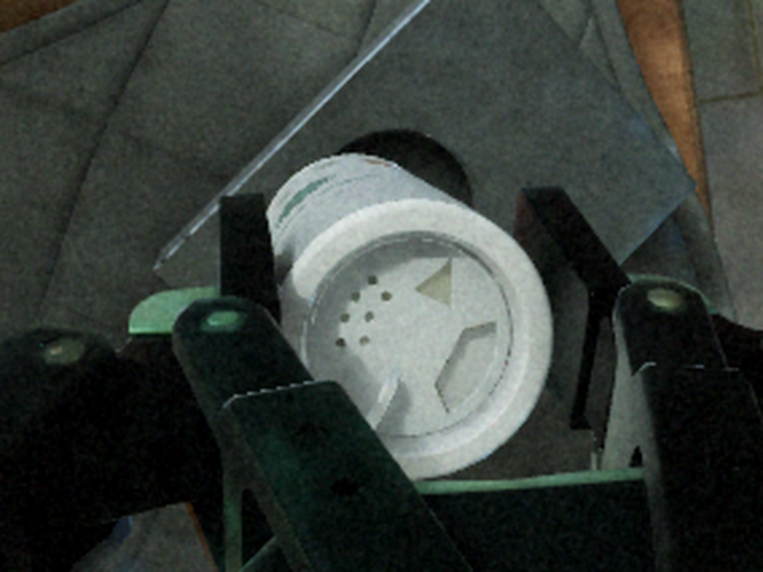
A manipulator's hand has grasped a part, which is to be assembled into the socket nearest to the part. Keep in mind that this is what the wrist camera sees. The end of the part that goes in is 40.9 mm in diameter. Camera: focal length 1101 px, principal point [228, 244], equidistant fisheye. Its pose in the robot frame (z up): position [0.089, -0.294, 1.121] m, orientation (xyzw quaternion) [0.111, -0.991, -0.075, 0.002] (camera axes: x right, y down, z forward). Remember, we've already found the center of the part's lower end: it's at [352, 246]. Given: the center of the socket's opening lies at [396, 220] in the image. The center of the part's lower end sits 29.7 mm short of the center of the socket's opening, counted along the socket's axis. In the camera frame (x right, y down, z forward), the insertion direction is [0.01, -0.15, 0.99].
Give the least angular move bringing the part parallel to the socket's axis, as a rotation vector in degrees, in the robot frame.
[1, 0, 0]
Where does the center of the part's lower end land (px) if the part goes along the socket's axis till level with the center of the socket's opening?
[340, 228]
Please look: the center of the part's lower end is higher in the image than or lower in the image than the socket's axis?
lower
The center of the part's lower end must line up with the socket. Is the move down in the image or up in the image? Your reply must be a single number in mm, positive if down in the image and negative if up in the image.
-2.1
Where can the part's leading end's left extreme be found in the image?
[260, 246]
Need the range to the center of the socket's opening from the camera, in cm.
27.3 cm
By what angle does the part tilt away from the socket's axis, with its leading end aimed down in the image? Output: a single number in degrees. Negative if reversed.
-1
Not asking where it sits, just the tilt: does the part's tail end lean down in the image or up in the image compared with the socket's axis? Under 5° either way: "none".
none
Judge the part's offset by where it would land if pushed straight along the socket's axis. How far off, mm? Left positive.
13.8 mm
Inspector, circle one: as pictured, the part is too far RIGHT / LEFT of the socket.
Left
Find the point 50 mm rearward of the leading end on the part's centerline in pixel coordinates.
[380, 294]
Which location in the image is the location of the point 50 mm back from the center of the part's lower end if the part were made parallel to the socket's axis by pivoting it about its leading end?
[380, 289]
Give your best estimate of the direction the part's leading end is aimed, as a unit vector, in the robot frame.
[0.00, -0.02, -1.00]
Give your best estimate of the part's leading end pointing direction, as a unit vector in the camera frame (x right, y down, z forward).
[0.01, -0.17, 0.99]
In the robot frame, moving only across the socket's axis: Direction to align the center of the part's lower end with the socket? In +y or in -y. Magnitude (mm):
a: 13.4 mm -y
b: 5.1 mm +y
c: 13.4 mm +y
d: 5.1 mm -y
d
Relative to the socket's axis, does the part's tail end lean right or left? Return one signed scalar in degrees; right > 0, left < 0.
0
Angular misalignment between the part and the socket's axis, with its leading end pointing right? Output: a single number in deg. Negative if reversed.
0
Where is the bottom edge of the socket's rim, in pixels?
[394, 309]
